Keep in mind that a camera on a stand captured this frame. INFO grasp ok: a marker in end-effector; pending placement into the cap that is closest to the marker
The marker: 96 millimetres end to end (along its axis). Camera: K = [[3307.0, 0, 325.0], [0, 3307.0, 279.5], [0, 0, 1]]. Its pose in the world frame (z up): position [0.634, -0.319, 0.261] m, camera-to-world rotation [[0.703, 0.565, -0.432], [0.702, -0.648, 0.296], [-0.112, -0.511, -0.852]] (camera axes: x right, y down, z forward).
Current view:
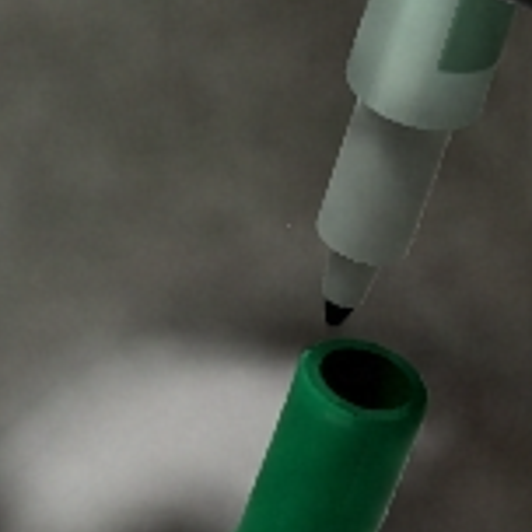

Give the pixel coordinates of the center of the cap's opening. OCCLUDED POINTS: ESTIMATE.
[366, 379]
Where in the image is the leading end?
[331, 325]
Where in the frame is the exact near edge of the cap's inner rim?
[356, 406]
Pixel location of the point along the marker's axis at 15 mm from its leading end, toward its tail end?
[388, 162]
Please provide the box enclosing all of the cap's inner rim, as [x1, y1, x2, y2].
[319, 348, 411, 410]
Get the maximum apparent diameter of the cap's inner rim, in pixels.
97
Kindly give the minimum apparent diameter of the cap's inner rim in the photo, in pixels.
56
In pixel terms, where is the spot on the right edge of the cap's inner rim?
[411, 396]
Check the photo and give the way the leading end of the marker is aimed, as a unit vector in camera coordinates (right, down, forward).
[-0.26, 0.77, 0.57]
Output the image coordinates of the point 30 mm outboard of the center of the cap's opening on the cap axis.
[491, 48]
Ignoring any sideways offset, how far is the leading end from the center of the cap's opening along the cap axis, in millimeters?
4 mm
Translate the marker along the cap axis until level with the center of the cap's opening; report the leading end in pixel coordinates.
[315, 370]
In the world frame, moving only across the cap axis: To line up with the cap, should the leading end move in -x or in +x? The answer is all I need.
+x
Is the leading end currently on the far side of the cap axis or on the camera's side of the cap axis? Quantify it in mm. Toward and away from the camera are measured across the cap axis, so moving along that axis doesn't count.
1 mm to the camera's side
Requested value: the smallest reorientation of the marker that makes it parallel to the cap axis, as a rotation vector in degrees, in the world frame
[-1, 0, 0]
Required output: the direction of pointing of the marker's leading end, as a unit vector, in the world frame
[0.00, -0.52, -0.86]
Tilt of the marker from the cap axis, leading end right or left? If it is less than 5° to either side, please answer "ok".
ok
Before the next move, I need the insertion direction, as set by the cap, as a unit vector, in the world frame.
[0.00, -0.54, -0.84]
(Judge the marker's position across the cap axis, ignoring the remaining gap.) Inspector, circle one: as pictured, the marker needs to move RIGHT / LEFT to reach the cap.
Right
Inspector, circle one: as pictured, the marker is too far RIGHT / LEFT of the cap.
Left
